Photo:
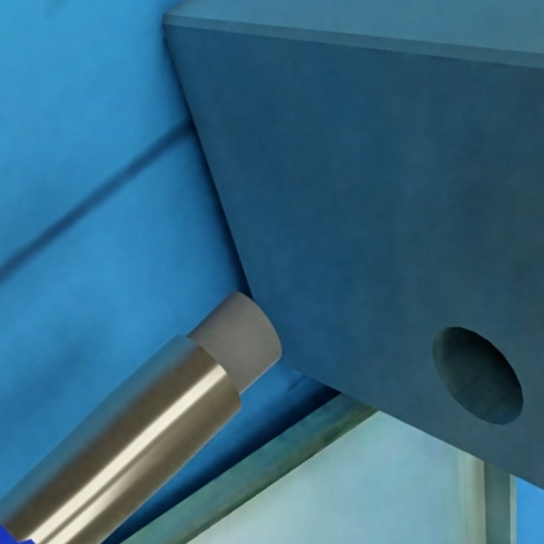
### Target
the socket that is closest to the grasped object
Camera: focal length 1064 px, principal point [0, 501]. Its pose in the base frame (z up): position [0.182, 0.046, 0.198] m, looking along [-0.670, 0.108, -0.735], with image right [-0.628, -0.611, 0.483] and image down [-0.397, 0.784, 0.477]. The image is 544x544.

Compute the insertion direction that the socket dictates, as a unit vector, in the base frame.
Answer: [-0.35, -0.94, 0.00]
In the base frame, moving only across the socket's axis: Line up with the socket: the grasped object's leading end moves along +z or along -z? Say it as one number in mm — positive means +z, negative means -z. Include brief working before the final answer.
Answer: Move toward the bottom of the picture ≈ 15.2 mm, along [-0.63, 0.24, 0.74]
Move to the far side ≈ 1.8 mm, along [-0.69, 0.26, -0.67]
z: 15.2 × 0.74 + 1.8 × -0.67 = 10.0 mm
Final answer: 10.0
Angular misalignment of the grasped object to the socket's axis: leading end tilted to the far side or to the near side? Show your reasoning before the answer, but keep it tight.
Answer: Leading end at [254, 326]
20 mm back along its center line: [88, 484]
If it were straight, that would be at [73, 462]
The difference has a component of 3.4 px to the far side
At about 2.65 px/mm, that's 3.4 / 2.65 = 1.3 mm
Its tail end leans asin(1.3 / 20) = 4° that way, so its leading end points to the near side
Final answer: near side
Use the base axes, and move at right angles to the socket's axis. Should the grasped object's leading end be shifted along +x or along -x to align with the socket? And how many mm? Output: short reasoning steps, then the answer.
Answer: Move toward the bottom of the picture ≈ 15.2 mm, along [-0.63, 0.24, 0.74]
Move to the far side ≈ 1.8 mm, along [-0.69, 0.26, -0.67]
x: 15.2 × -0.63 + 1.8 × -0.69 = -10.8 mm
Final answer: 10.8 mm -x
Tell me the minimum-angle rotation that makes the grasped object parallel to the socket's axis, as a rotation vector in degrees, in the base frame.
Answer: [-2, 1, -7]
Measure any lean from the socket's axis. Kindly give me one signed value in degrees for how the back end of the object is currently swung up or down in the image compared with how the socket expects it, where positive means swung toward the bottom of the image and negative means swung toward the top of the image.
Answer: +6°
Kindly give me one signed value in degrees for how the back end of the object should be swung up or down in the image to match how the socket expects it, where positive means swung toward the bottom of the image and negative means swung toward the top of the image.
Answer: -6°
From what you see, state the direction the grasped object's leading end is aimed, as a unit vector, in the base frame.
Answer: [-0.24, -0.97, -0.04]
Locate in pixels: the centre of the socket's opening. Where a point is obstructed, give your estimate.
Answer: [476, 376]
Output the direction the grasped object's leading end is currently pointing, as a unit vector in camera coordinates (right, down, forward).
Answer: [0.73, -0.68, 0.08]
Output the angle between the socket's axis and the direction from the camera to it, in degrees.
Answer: 59
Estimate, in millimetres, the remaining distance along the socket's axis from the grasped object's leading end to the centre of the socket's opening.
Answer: 13.8 mm
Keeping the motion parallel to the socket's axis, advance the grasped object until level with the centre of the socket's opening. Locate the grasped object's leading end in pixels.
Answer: [373, 236]
